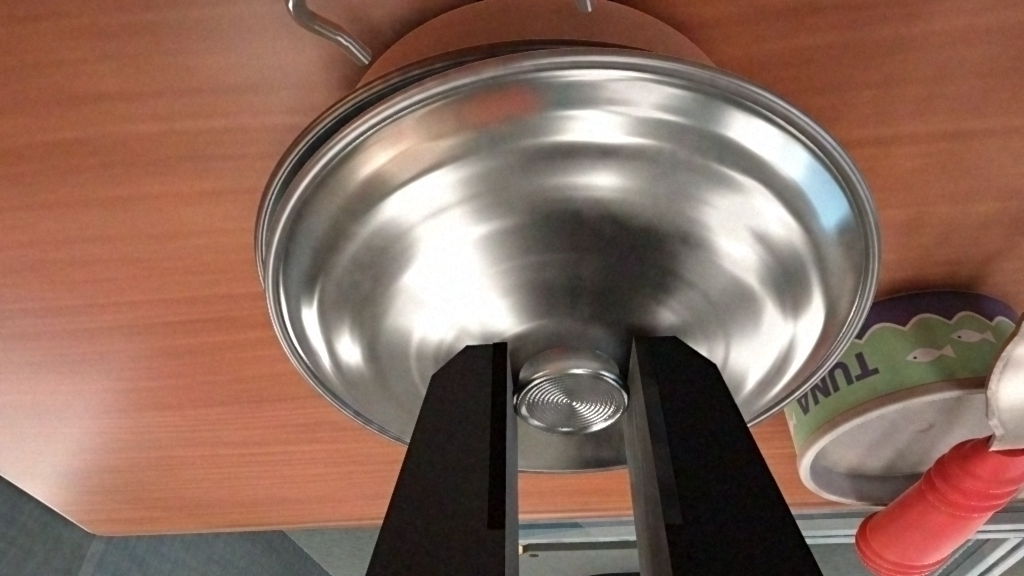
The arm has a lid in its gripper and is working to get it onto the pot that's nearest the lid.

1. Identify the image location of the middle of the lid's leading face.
[564, 317]

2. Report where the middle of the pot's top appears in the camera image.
[541, 302]

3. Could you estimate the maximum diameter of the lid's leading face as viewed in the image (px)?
601

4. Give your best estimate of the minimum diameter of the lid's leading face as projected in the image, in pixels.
416

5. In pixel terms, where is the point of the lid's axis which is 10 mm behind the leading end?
[568, 366]

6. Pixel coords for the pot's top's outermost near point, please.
[528, 40]

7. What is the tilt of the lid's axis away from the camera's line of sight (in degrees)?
49

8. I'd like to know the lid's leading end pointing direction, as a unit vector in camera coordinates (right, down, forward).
[0.00, -0.72, 0.69]

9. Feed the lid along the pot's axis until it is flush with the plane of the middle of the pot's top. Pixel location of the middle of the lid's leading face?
[563, 281]

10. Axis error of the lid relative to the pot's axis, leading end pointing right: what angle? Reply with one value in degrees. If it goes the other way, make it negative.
-1

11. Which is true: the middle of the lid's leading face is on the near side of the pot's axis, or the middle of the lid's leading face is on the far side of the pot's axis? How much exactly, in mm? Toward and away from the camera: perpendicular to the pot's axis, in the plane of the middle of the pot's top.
5.4 mm to the near side

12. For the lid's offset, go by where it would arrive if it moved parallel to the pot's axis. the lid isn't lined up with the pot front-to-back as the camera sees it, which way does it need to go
back, away from the camera

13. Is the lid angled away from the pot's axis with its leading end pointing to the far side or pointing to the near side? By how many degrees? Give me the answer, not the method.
3° to the far side

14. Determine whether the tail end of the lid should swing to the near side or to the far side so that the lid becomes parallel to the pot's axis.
far side
